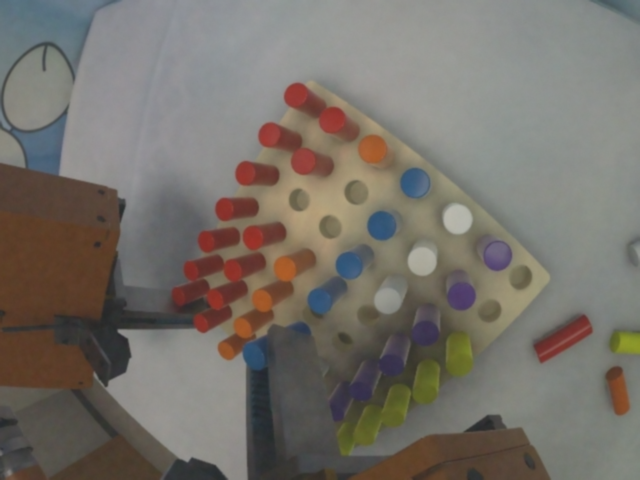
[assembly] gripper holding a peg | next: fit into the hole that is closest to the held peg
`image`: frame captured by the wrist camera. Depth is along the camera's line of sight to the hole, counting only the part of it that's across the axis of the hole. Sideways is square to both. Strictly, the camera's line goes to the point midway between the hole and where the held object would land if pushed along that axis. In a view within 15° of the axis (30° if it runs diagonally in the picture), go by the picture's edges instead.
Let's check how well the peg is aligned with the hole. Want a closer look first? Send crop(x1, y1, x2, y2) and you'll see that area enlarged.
crop(230, 280, 370, 420)
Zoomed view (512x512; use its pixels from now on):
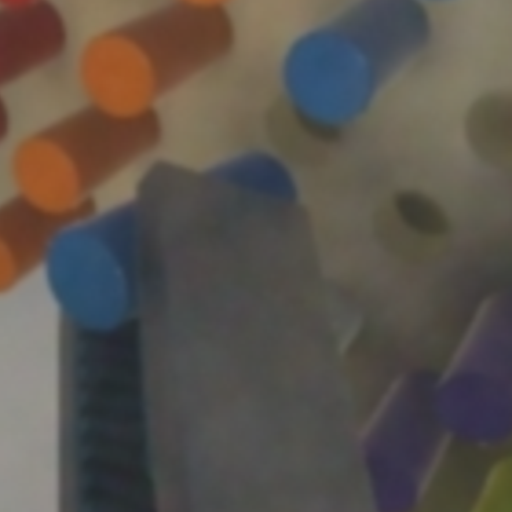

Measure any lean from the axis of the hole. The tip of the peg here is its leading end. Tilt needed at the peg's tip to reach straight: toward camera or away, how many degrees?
Away, 4°

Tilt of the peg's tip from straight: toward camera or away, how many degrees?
Toward, 4°

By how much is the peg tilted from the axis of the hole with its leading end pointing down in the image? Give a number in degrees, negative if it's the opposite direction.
10

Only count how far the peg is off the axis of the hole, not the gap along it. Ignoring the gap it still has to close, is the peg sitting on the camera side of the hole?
Yes

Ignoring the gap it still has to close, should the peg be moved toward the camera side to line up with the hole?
No

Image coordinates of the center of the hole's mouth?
(302, 128)

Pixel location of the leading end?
(260, 193)

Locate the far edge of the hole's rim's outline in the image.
(278, 150)

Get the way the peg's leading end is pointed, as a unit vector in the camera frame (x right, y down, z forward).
[0.51, -0.05, 0.86]

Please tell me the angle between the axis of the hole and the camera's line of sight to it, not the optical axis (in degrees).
31°

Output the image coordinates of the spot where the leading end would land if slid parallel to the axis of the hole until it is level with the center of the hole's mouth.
(333, 126)
